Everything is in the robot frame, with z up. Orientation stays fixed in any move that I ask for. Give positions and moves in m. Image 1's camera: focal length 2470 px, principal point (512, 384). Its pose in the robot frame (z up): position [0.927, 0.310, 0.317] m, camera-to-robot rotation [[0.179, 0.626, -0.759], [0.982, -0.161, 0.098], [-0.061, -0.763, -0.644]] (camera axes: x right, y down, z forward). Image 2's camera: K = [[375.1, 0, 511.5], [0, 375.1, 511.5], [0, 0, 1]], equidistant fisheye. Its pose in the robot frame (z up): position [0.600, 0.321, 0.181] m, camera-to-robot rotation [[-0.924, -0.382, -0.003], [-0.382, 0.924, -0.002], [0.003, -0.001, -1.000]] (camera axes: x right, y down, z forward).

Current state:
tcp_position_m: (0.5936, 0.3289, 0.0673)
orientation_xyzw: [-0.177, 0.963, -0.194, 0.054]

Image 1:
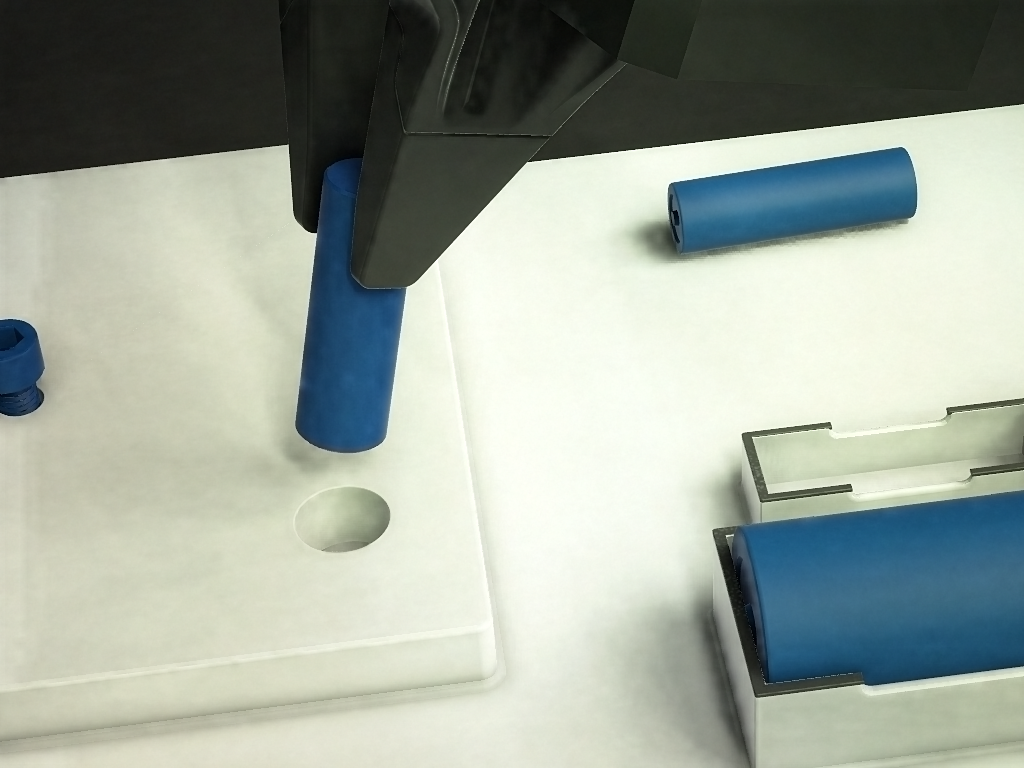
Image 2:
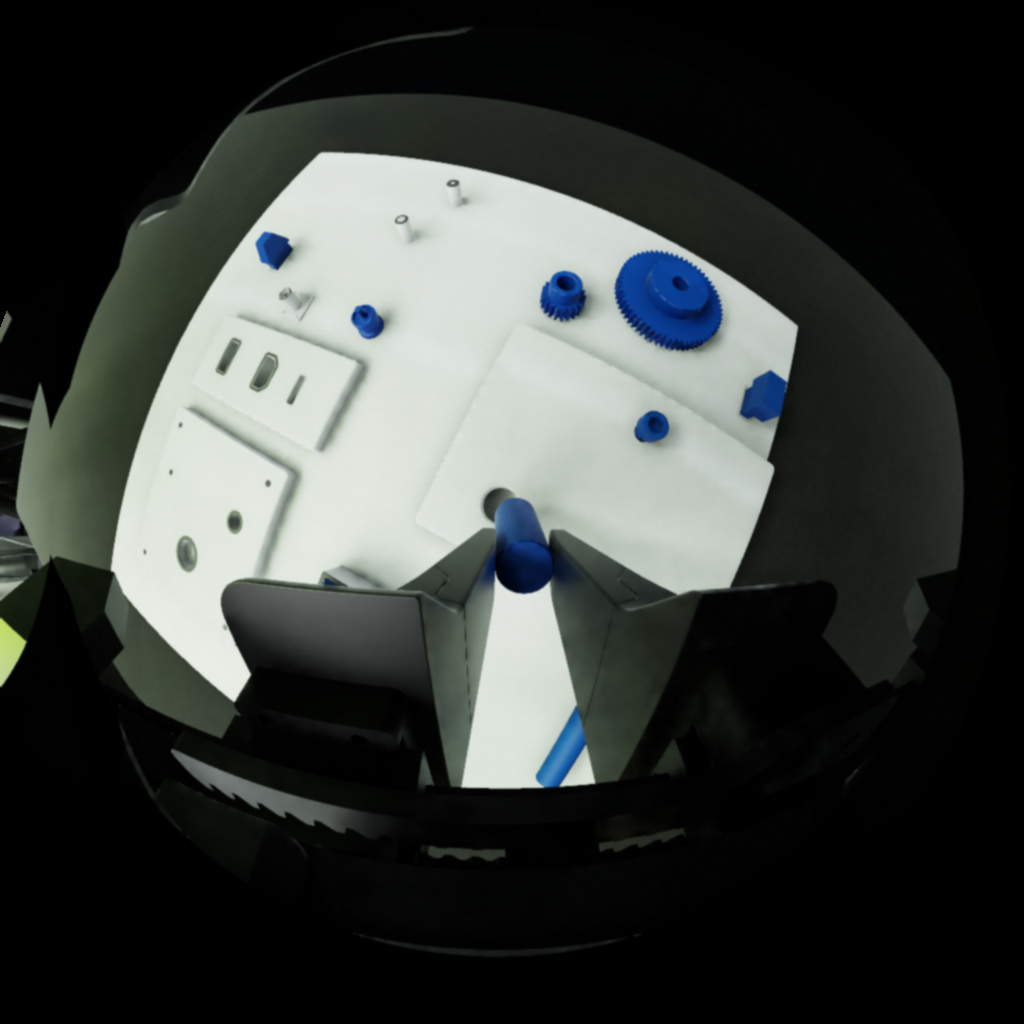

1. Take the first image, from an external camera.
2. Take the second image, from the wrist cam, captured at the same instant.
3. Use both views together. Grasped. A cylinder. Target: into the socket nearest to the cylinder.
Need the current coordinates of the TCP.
(0.5936, 0.3289, 0.0673)

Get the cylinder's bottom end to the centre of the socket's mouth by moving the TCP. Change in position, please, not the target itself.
(0.0077, -0.0022, -0.0137)
